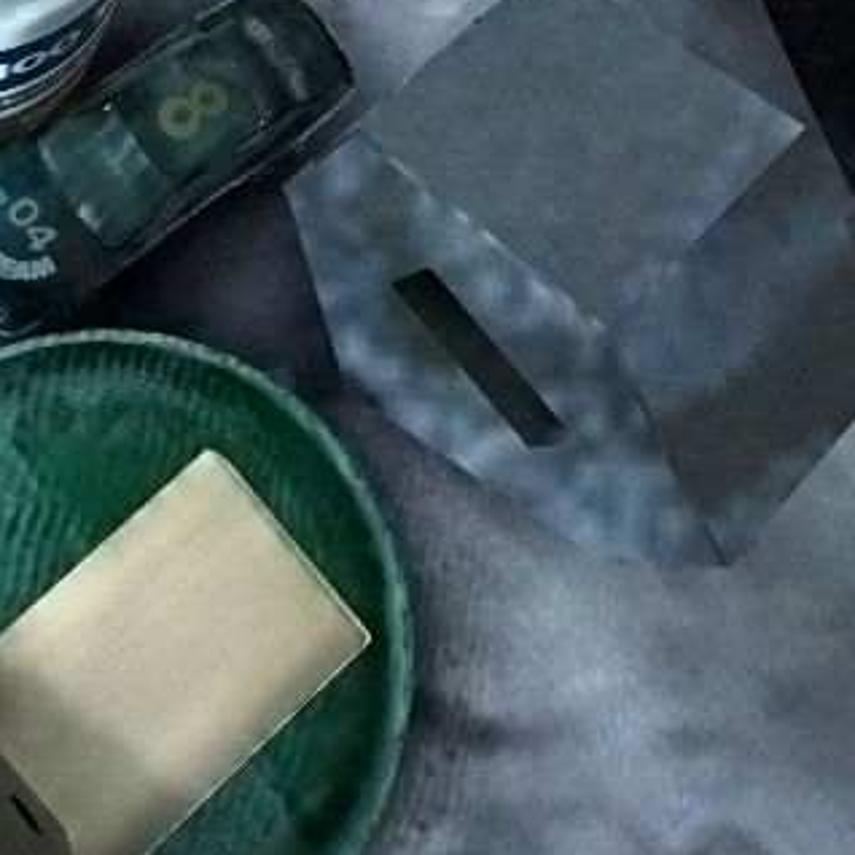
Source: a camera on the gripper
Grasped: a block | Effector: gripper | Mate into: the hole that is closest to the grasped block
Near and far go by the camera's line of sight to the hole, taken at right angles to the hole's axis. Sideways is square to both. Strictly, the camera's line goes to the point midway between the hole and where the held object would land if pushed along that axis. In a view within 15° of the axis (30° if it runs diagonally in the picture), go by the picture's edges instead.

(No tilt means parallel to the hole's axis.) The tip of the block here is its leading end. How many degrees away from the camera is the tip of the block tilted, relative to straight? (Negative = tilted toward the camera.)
-11.0°
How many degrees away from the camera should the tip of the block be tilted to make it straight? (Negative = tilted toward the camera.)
11.0°
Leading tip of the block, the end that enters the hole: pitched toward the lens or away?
Toward the lens
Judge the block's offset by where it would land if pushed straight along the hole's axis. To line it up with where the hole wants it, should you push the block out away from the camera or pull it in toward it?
Push out
